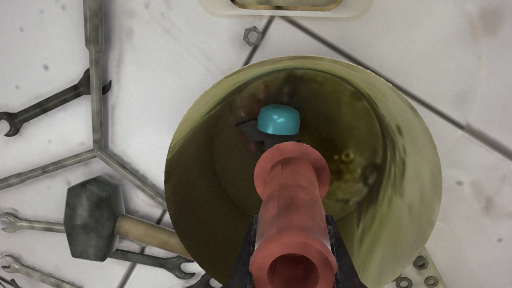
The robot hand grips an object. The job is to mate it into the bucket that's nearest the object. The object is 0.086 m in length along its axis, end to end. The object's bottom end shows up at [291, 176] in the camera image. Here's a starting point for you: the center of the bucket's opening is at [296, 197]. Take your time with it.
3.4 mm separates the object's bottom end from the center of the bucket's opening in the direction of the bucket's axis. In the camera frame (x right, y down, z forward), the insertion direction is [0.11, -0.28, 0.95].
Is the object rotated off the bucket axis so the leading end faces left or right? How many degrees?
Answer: 0°
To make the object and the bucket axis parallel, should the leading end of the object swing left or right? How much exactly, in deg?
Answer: 0°
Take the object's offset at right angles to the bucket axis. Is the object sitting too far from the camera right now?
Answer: No
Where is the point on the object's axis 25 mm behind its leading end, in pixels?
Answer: [291, 195]
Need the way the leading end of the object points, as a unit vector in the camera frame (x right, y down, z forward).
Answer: [0.10, -0.27, 0.96]
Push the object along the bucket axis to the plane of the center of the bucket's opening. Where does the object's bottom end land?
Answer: [291, 174]
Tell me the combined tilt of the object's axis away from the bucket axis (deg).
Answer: 1
